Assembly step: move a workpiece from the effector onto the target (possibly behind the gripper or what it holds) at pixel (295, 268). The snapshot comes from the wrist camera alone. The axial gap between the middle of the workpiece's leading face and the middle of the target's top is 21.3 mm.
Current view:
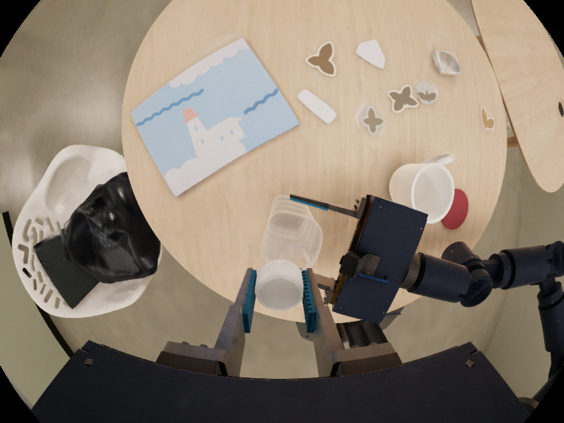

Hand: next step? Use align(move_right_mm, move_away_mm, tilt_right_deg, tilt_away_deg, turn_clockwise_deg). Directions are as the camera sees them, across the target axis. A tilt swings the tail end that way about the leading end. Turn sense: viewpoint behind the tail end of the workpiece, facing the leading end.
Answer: align(12.6, 5.4, 0, -4, 0)

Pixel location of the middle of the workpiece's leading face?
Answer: (279, 276)

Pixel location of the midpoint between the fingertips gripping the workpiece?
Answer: (279, 278)

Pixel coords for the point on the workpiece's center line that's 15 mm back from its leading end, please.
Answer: (279, 288)

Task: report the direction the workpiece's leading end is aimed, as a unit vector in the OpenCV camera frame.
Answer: [-0.01, -0.29, 0.96]

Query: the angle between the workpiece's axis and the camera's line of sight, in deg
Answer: 34 deg

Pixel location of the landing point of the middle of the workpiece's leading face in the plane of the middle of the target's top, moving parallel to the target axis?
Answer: (279, 264)

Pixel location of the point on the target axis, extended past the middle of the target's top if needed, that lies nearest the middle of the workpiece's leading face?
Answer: (297, 281)

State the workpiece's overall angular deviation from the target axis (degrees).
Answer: 4 deg
